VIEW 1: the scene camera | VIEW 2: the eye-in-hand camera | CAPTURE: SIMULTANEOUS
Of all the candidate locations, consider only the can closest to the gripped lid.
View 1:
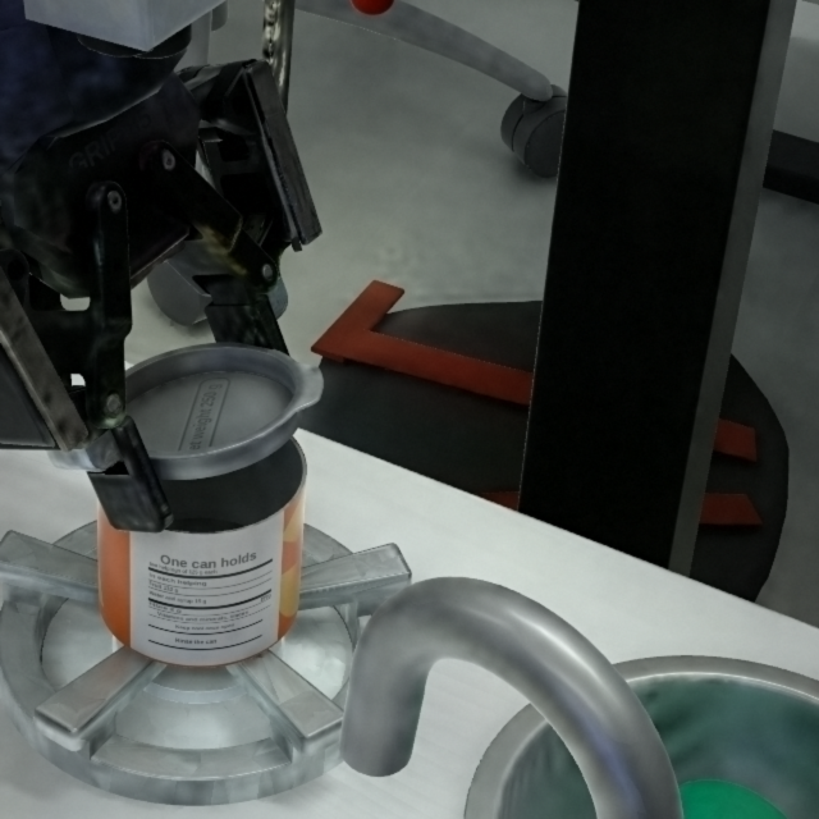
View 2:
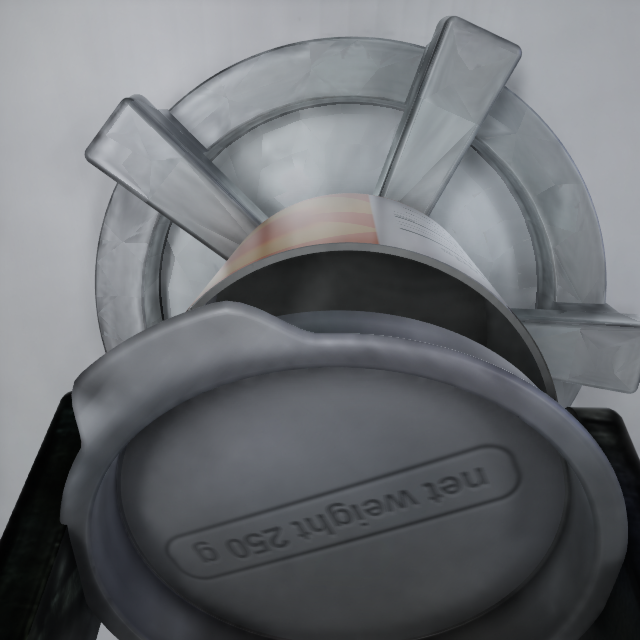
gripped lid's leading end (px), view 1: (204, 424)
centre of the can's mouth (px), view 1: (202, 466)
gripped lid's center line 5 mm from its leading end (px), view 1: (201, 410)
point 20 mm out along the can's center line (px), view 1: (203, 415)
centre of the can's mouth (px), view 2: (347, 447)
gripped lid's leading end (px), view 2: (339, 508)
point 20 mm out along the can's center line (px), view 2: (347, 527)
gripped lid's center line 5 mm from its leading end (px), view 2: (339, 539)
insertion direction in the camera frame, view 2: [0.04, -0.31, 0.95]
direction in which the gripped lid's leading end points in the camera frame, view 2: [0.04, -0.52, 0.86]
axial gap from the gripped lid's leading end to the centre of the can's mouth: 15.8 mm
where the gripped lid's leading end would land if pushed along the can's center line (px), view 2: (341, 448)
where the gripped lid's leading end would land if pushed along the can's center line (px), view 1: (203, 464)
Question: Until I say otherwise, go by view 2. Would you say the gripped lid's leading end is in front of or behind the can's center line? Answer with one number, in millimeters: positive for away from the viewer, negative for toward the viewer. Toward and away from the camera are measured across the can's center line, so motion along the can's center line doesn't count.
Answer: +0.2
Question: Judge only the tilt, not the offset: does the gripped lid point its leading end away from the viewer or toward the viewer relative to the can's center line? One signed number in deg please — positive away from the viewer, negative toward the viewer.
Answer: -13
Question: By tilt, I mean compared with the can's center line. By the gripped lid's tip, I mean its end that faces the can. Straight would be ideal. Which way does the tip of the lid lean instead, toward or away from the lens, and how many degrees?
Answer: Toward the lens, 13°
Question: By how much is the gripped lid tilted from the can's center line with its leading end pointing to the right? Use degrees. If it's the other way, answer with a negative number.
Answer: 0
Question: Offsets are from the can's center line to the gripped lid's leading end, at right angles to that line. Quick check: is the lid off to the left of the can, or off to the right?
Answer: It's off to the left.
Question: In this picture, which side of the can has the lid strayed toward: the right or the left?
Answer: It has strayed toward the left.
